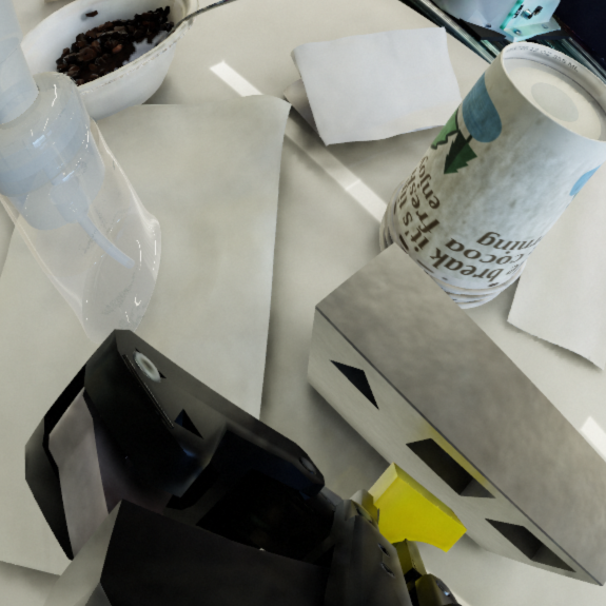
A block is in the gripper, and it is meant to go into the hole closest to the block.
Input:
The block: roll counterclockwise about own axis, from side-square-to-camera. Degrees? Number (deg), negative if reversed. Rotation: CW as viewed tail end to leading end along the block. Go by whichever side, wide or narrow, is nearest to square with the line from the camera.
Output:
-13

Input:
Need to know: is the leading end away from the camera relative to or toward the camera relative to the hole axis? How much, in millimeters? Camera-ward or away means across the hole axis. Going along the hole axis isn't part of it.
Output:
2.0 mm away

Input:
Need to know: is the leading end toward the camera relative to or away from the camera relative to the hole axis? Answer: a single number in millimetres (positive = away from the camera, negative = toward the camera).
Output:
+2.0

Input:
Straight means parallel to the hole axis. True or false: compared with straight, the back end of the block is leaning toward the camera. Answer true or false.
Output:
false

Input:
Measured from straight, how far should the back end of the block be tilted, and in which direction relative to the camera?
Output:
16°, toward the camera

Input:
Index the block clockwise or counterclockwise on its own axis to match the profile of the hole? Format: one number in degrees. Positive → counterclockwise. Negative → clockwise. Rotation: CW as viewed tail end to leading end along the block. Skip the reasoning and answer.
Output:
-1
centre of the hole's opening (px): [447, 469]
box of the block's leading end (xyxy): [394, 459, 468, 530]
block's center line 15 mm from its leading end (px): [400, 523]
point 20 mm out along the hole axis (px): [410, 511]
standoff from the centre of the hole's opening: 10.4 mm
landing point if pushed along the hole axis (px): [446, 471]
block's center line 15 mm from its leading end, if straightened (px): [400, 524]
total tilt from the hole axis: 16 deg
